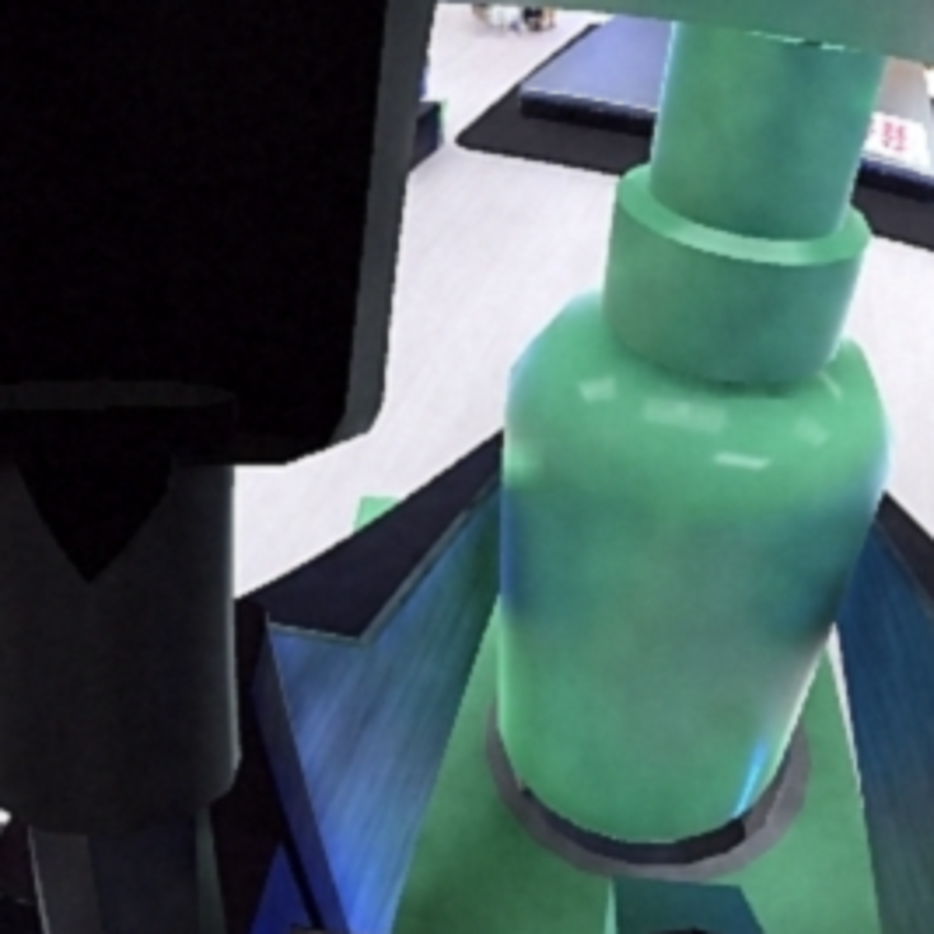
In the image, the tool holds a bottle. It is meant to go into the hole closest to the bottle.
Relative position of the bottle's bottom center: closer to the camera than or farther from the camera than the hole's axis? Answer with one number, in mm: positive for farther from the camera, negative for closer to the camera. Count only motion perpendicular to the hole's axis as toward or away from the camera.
0.6
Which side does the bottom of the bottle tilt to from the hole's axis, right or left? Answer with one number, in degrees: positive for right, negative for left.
0
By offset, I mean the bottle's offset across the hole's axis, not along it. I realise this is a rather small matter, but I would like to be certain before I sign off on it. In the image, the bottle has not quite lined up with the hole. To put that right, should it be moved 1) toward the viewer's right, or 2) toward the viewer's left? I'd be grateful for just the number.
1
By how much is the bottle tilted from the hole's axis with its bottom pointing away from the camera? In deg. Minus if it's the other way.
0
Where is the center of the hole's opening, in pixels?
[650, 739]
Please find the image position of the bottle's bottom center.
[641, 725]
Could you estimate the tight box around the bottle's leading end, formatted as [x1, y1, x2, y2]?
[502, 623, 776, 845]
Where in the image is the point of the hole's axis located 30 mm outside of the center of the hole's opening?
[675, 620]
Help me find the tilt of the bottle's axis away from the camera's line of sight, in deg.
37
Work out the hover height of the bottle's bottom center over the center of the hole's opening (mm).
2.5
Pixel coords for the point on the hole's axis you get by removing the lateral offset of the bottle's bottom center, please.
[652, 730]
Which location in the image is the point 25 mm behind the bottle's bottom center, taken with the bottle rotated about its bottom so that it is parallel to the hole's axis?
[660, 626]
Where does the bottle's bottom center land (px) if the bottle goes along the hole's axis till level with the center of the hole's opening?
[639, 734]
